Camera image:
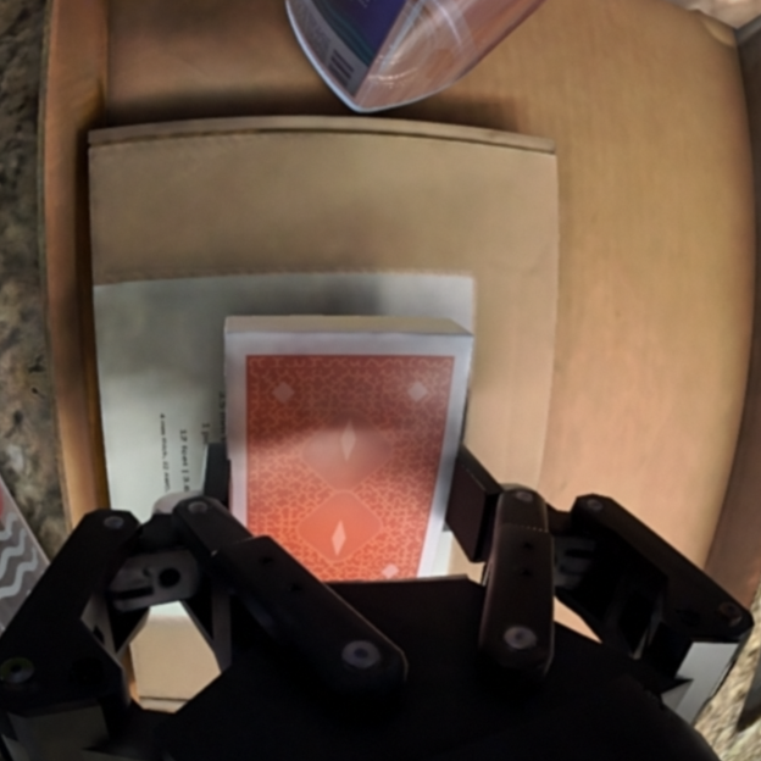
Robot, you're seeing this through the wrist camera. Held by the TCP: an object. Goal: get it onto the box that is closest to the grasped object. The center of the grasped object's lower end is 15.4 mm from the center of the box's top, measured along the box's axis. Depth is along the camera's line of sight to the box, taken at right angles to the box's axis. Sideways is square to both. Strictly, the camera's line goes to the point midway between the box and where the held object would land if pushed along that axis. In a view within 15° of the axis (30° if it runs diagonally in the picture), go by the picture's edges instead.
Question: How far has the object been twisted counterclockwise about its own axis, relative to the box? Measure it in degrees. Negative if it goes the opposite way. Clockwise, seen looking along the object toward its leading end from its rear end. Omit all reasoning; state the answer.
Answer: -1.0
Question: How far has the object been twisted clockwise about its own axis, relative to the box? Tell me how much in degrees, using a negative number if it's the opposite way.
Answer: 1.0
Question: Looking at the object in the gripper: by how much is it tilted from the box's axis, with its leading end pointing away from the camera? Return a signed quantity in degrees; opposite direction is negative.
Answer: -9.2
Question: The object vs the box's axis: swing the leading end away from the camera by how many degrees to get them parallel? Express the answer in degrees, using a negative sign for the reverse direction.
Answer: 9.2
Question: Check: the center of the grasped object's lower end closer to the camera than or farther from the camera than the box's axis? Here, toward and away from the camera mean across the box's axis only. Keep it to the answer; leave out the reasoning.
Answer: closer
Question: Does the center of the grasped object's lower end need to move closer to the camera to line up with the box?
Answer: no
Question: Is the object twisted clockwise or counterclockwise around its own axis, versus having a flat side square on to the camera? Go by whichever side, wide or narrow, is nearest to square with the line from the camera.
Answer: clockwise
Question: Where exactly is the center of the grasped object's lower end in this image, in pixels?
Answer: (333, 460)
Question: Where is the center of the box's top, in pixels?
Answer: (336, 464)
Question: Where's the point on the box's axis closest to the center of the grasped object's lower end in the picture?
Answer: (342, 481)
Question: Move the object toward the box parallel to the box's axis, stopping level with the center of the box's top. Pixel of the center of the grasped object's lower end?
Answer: (328, 445)
